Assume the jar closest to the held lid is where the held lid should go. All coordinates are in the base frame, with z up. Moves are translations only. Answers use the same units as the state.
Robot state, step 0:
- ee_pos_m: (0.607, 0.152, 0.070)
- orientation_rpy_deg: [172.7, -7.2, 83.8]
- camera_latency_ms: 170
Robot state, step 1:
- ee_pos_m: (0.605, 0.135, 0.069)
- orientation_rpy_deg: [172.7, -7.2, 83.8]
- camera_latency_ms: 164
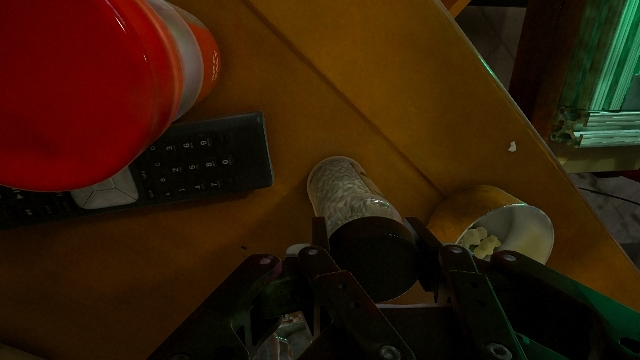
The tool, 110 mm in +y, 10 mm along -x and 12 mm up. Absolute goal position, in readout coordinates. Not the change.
(0.595, 0.245, 0.081)
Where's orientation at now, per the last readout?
[172.7, -7.2, 83.8]
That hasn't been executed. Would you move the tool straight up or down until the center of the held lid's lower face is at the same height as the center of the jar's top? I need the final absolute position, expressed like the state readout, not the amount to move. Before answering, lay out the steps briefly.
Now at (0.605, 0.135, 0.069)
Move by (0.000, 0.000, -0.012)
x: 0.605 + 0.000 = 0.605
y: 0.135 + 0.000 = 0.135
z: 0.069 - 0.012 = 0.057
Final answer: (0.605, 0.135, 0.057)
